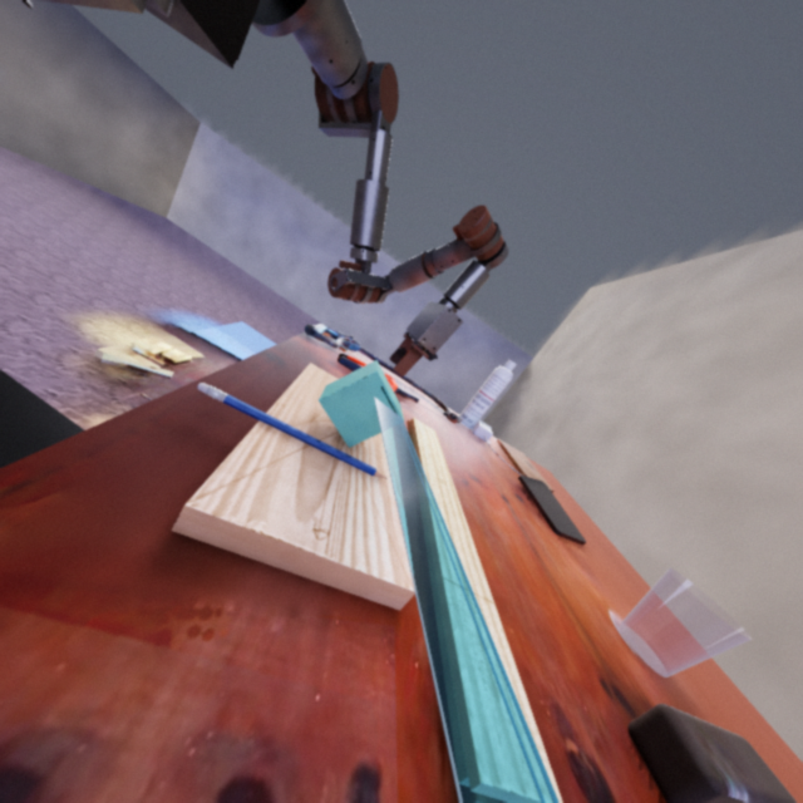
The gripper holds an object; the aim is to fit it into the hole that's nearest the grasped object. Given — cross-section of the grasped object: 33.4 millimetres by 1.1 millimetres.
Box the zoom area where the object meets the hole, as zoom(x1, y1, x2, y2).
zoom(320, 390, 450, 520)
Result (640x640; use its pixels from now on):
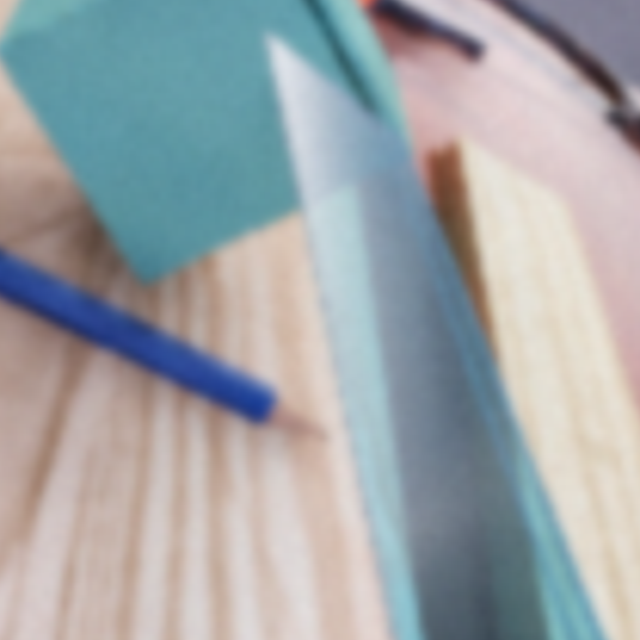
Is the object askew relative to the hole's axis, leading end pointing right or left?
left
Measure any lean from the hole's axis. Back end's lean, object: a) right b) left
a
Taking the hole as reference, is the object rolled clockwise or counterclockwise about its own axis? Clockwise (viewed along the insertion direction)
counterclockwise
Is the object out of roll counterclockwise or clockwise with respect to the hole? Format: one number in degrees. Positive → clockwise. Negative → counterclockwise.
-22
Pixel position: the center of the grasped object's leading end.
(335, 88)
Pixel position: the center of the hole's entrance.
(343, 58)
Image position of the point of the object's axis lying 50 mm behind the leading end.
(374, 212)
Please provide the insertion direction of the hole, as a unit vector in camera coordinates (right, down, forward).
[-0.09, -0.36, 0.93]
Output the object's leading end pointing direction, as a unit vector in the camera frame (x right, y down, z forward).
[-0.16, -0.34, 0.93]
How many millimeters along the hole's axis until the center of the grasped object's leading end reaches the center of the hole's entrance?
Hard to tell at this size: probably 0 to 27 mm. A closer look would settle it.
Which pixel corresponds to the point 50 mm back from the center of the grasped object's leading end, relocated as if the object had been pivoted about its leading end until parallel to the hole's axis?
(351, 217)
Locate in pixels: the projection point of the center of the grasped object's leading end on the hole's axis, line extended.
(347, 88)
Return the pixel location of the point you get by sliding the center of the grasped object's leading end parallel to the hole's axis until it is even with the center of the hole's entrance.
(331, 58)
